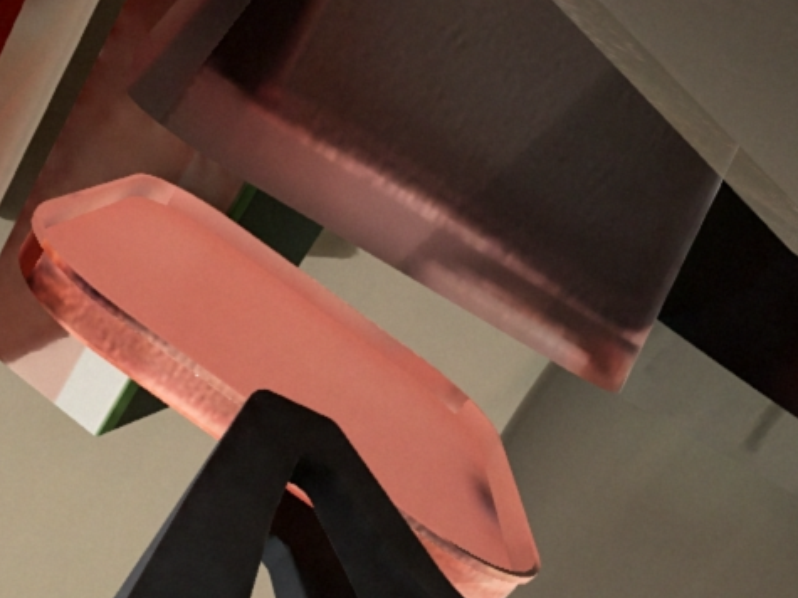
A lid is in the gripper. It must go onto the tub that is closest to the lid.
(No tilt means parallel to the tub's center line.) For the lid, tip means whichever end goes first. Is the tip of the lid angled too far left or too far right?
Too far right

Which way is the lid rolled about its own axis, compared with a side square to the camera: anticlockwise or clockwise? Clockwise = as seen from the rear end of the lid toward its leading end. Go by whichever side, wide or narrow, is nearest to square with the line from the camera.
clockwise

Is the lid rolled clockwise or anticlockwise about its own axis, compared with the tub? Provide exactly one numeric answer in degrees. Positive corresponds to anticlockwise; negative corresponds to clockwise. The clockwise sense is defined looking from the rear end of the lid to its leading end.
15.0

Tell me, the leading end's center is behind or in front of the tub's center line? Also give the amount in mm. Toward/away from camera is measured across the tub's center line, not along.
Unclear from this view: probably between 12.0 mm in front and 1.0 mm behind. A closer look or another angle would help.

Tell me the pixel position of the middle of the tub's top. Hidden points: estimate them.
(352, 198)

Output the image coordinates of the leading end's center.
(309, 338)

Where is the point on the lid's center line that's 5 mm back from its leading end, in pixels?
(295, 357)

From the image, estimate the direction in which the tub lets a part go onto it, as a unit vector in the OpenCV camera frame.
[0.50, -0.78, -0.37]

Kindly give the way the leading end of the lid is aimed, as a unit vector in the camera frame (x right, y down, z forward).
[0.55, -0.75, -0.37]

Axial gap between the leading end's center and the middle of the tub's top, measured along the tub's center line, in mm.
27.4 mm

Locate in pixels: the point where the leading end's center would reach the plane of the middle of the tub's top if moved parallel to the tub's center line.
(386, 222)

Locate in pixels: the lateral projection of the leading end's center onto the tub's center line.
(277, 314)
